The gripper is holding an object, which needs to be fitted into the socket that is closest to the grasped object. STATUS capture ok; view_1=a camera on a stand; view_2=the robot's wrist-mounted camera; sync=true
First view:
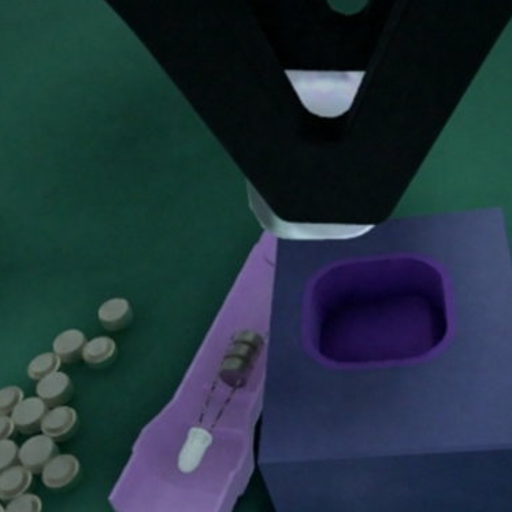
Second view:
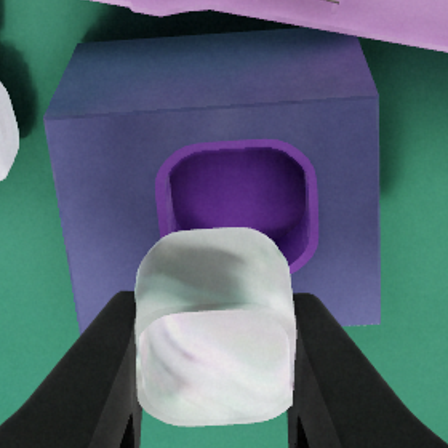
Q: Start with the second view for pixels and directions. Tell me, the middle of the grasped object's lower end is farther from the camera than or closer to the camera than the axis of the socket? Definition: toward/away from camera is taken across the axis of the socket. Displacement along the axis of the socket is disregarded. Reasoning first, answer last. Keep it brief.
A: The second view: leading end at (215, 274), socket at (237, 213)
The first view: leading end at (319, 205), socket at (376, 307)
Let g be the gap along the axis, d the offset away from the second view's camera, and s the offset to the right in the second view
s ≈ -3.1 mm
In the second view it looks 8.1 mm out along the axis: 0.5 g + 0.87 d + 0.02 s = 8.1
In the first view it looks 16.0 mm out along the axis: 0.68 g - 0.13 d + 0.72 s = 16.0
Solving: g = 25.8 mm, d = -5.4 mm
Answer: closer
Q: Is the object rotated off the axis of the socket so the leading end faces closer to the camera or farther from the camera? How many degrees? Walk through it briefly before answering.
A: Leading end at (215, 274)
10 mm back along its center line: (215, 328)
If it were straight, that would be at (214, 320)
The difference has a component of 8.1 px farther from the camera
At about 6.71 px/mm, that's 8.1 / 6.71 = 1.2 mm
Its rear end leans asin(1.2 / 10) = 7° that way, so its leading end points closer to the camera
Answer: closer, 7°
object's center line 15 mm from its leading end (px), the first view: (315, 118)
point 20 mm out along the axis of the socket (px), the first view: (363, 219)
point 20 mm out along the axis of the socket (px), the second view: (238, 284)
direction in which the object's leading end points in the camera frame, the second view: [0.00, -0.51, 0.86]
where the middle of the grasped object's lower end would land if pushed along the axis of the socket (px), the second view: (218, 182)
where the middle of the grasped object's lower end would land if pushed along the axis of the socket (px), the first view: (343, 322)
